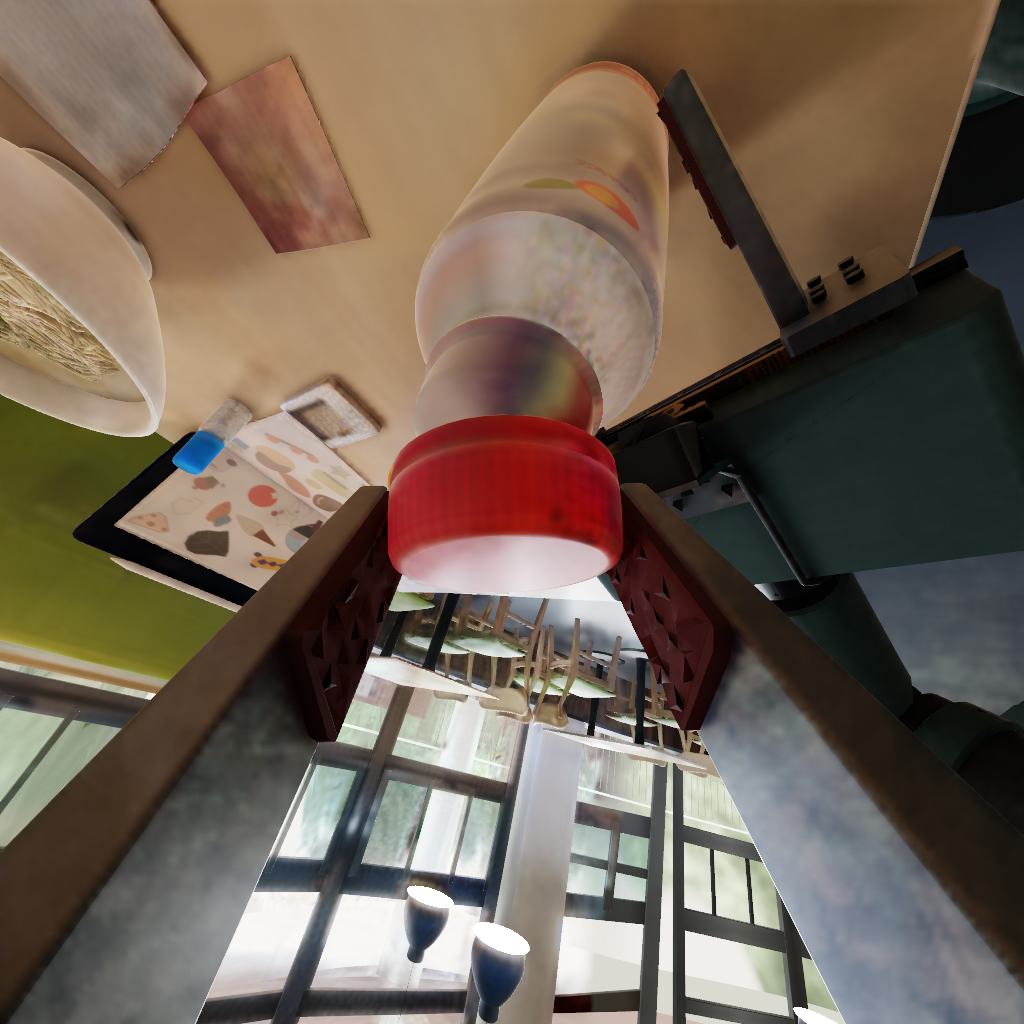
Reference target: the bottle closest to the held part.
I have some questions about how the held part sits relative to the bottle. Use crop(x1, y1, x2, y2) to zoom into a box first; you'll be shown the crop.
crop(350, 330, 700, 680)
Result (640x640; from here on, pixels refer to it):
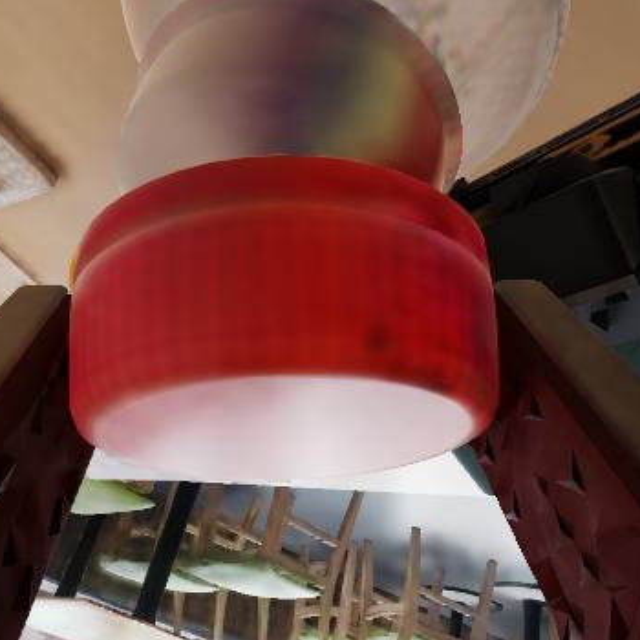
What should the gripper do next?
Tilt the held part's rear end 16° to the left and 5° nearer to the camera, pivoting on its leading end. Move the held part 4 mm to the left and 1 mm further from the camera. Then guide it straight on.
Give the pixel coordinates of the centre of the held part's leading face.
[282, 279]
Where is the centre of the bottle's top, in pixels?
[269, 214]
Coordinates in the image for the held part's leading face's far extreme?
[250, 353]
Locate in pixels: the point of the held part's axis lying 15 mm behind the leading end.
[286, 418]
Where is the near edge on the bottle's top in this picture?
[306, 86]
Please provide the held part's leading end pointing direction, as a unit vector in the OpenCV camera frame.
[-0.03, -0.91, 0.41]
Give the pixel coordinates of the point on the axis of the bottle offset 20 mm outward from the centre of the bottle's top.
[216, 366]
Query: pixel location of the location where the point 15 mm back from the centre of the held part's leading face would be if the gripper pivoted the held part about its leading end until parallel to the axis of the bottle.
[244, 405]
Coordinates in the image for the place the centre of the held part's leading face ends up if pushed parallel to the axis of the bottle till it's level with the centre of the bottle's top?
[301, 220]
